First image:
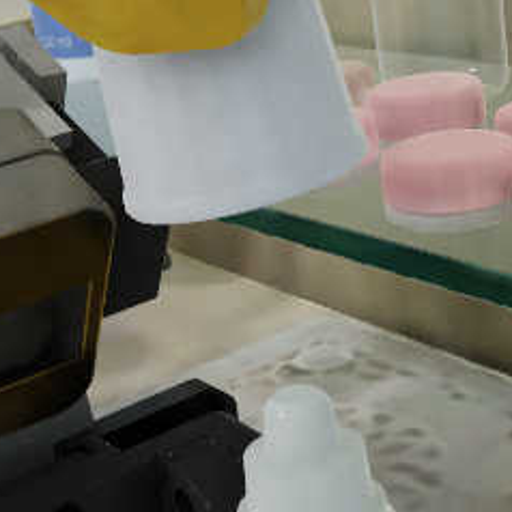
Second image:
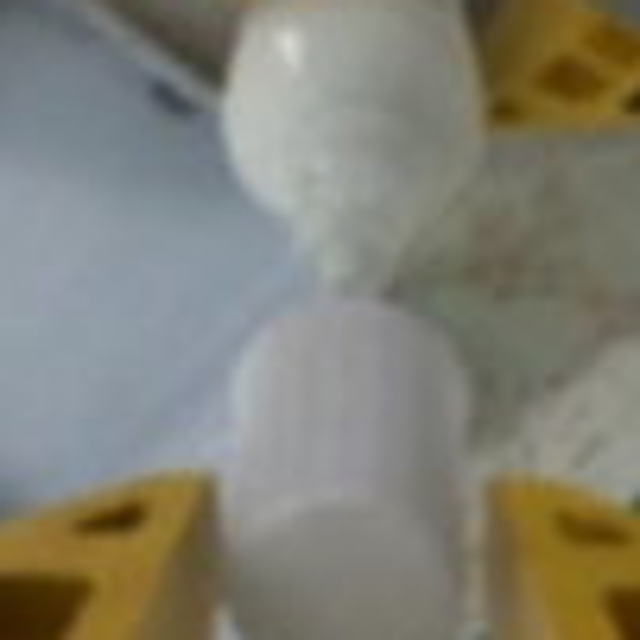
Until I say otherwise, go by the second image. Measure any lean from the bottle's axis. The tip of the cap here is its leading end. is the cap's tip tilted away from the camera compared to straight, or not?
yes
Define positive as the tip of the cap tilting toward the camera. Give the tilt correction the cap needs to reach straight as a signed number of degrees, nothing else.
7
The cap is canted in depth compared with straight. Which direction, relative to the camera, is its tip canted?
Away from the camera
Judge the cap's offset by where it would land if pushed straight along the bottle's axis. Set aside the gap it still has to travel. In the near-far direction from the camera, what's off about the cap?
It's too near the camera.
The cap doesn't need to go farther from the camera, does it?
Yes, it does.
